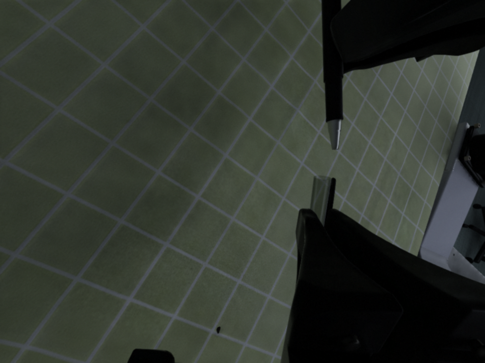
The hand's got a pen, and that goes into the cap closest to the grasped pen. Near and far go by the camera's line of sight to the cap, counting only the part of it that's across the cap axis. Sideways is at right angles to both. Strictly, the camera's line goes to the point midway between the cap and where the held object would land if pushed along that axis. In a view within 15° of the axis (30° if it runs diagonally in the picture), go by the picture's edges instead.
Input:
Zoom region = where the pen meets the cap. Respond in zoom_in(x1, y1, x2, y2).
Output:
zoom_in(270, 90, 400, 220)
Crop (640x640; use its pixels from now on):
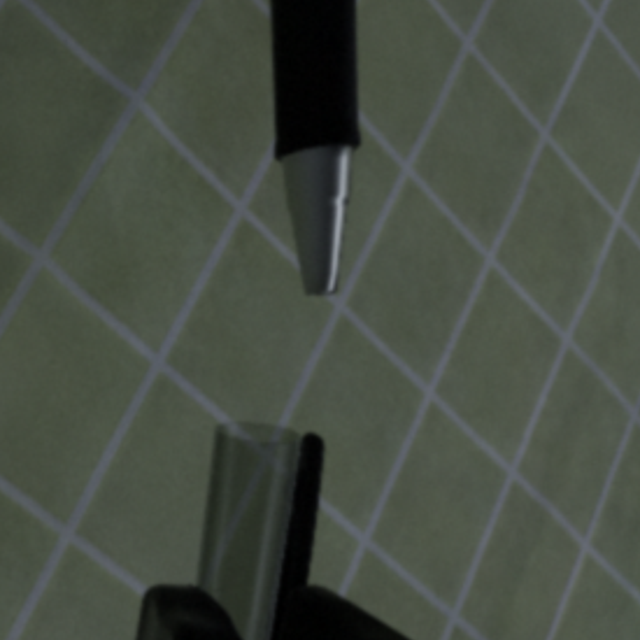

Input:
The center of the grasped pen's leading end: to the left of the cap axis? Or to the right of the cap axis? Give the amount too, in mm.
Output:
right, 4.5 mm

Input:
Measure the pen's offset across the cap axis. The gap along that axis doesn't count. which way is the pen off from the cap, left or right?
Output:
right

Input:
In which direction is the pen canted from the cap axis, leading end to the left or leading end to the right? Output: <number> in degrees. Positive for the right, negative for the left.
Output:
9

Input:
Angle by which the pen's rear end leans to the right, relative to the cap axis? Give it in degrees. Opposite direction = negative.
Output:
-9

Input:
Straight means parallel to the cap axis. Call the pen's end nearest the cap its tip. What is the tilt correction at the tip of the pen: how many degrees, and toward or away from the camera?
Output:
9° away from the camera

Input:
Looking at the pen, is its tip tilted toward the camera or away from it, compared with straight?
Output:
toward

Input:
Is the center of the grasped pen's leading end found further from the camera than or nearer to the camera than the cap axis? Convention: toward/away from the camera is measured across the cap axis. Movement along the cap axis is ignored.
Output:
nearer

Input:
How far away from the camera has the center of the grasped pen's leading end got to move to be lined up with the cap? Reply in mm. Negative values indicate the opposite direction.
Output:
3.3
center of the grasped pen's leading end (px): (320, 294)
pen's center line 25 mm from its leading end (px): (314, 62)
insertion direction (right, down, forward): [-0.01, 0.96, 0.28]
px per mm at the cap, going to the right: 8.9
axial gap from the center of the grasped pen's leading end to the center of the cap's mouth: 17.2 mm
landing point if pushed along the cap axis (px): (297, 443)
